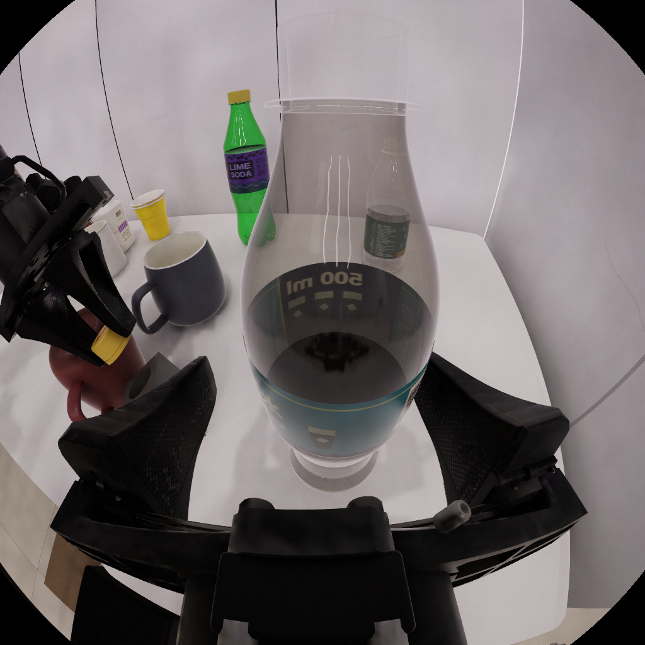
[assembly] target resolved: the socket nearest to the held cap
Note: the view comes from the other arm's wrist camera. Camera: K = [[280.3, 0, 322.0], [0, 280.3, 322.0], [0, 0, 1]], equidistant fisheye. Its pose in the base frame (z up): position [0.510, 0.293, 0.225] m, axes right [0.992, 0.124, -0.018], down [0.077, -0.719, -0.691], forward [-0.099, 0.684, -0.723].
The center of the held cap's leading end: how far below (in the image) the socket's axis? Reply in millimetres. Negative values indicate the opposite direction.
-12.2
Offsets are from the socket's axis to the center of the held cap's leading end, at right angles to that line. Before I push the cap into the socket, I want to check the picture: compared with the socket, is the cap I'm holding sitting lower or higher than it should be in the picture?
higher
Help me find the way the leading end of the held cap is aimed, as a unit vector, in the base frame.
[0.45, 0.04, -0.89]
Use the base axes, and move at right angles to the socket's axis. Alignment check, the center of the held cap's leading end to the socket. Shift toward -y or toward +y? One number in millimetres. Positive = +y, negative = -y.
-5.0
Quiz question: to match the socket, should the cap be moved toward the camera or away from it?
Away from it
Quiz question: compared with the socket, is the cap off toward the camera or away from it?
Toward it
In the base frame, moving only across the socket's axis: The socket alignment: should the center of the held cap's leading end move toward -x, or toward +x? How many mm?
Can't tell exactly from this view: somewhere between 27.0 mm -x and 16.0 mm -x. I'd look again from closer, or from another side.
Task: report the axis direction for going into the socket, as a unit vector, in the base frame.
[0.46, 0.00, -0.89]
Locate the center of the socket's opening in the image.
(139, 383)
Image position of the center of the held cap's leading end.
(119, 347)
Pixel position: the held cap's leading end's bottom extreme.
(108, 364)
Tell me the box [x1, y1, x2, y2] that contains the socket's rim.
[128, 367, 151, 399]
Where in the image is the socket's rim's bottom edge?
(129, 398)
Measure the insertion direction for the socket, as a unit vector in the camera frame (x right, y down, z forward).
[0.47, 0.65, 0.60]
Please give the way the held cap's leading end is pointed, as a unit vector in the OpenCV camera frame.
[0.47, 0.62, 0.63]
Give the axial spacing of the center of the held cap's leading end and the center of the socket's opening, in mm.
35.2 mm
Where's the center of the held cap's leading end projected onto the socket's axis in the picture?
(107, 357)
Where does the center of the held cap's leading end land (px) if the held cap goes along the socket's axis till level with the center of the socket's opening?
(153, 375)
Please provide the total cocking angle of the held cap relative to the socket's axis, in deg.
2°
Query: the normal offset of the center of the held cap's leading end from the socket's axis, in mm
22.0 mm
